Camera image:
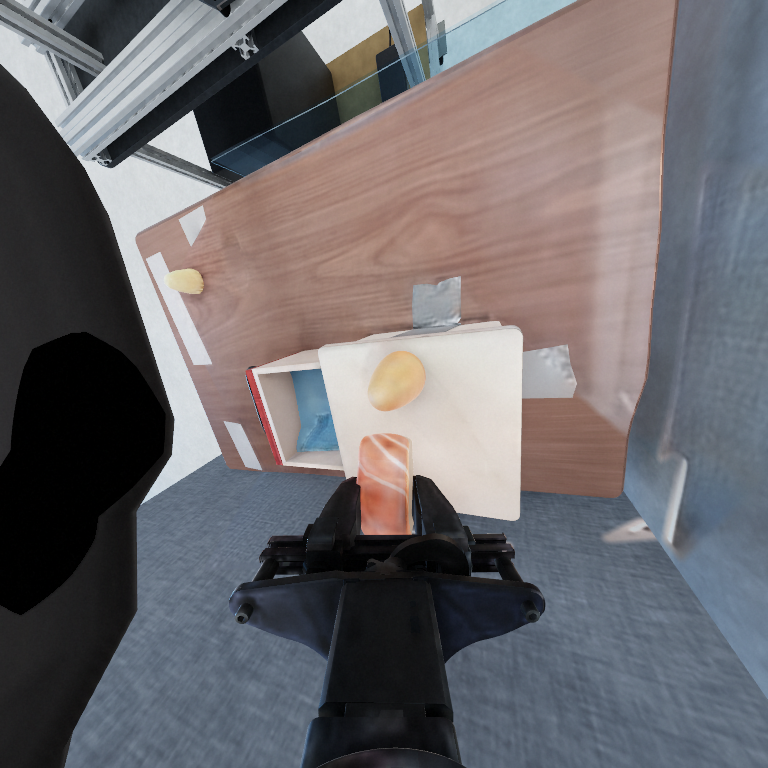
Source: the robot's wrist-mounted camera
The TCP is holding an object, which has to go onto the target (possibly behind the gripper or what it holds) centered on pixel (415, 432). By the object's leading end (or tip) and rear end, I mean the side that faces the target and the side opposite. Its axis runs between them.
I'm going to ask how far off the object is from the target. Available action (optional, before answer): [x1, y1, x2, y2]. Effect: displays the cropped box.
[160, 170, 600, 610]
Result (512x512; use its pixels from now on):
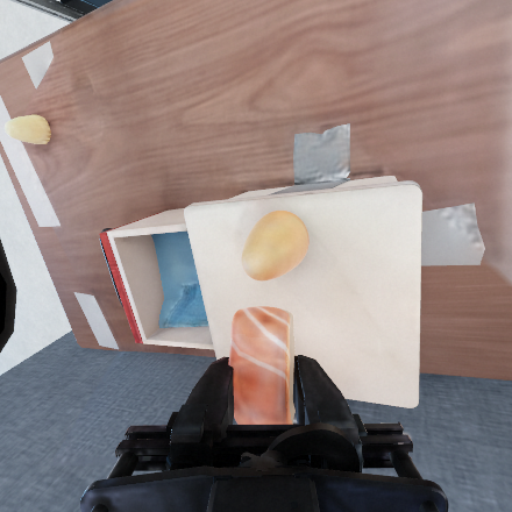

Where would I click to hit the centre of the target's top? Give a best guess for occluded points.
(297, 305)

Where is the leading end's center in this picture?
(268, 355)

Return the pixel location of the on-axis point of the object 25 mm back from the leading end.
(256, 375)

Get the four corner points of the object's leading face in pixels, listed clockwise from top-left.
(241, 307), (293, 307), (297, 406), (245, 401)

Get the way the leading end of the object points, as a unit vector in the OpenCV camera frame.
[0.25, -0.02, 0.97]

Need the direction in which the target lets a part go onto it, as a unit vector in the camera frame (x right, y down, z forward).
[0.34, -0.33, 0.88]

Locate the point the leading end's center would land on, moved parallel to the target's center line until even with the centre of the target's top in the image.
(289, 313)

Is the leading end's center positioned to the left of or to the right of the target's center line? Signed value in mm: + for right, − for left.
-2.1

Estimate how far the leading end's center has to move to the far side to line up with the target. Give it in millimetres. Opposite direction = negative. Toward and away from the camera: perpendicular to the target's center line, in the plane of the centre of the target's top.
-7.9

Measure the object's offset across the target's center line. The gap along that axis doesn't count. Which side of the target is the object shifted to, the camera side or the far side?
The far side, 7.9 mm.

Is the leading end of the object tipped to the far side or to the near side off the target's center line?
Far side

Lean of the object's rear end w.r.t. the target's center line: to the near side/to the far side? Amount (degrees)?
Near side, 19.0 deg

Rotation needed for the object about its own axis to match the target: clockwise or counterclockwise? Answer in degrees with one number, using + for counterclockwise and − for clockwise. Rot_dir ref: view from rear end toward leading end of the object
0.8
